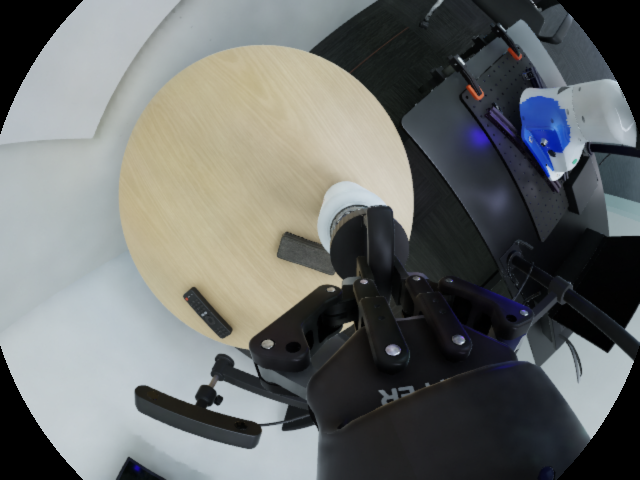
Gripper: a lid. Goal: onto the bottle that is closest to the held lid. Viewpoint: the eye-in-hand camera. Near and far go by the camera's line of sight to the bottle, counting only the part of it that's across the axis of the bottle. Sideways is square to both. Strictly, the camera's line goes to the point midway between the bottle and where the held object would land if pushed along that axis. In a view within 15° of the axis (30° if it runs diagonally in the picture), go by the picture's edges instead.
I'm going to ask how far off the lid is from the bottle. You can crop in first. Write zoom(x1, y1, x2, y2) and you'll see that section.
zoom(300, 170, 430, 300)
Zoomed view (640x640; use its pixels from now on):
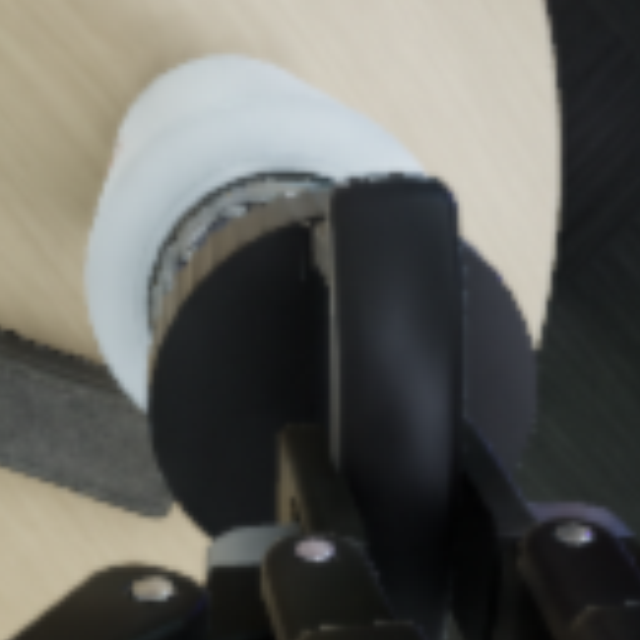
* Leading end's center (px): [330, 365]
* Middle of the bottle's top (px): [291, 324]
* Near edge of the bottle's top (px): [236, 200]
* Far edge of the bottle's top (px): [340, 440]
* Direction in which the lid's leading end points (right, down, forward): [0.04, -0.34, 0.94]
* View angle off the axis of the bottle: 17.5°
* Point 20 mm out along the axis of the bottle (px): [302, 353]
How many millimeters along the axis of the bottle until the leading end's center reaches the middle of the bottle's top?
Hard to tell from this far: probably 18 to 43 mm. A closer look would settle it.
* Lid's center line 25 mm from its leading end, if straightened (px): [351, 412]
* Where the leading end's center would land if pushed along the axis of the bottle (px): [310, 321]
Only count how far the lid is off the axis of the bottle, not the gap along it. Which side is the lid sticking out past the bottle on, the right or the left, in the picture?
right
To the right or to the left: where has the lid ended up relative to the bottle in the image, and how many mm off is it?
To the right, 4.0 mm
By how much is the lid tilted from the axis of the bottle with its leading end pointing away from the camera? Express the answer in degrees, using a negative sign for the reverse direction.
-2.7
